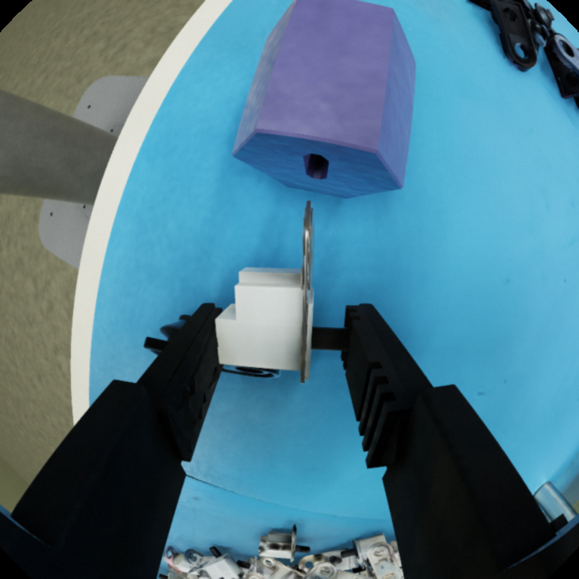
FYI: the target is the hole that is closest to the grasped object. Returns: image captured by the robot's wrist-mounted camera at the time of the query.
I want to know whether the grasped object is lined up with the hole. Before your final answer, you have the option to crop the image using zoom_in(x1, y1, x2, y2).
zoom_in(140, 50, 480, 390)
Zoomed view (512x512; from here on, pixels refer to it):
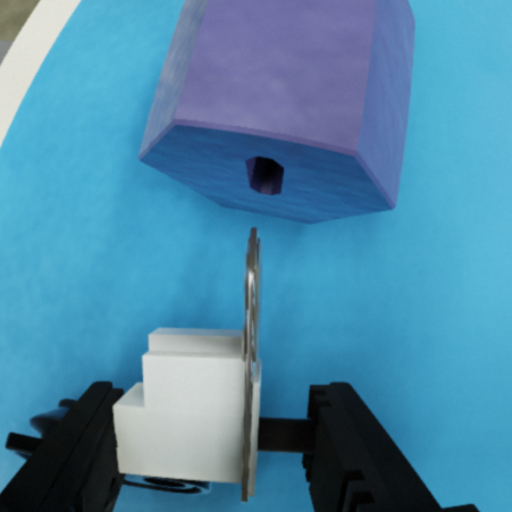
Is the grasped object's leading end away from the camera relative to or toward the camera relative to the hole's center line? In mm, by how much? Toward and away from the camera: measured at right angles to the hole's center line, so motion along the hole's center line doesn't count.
away, 0.3 mm
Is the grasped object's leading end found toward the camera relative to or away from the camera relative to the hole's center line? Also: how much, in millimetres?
away, 0.3 mm
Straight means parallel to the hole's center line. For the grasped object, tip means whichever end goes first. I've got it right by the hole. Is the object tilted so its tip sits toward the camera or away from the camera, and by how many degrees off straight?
Tip toward the camera, 4°
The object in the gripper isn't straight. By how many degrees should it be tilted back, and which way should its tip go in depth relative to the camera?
4°, tip away from the camera
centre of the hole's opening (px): [265, 178]
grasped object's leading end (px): [254, 228]
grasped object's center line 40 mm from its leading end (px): [247, 473]
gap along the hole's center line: 7.8 mm
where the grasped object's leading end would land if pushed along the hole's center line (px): [264, 179]
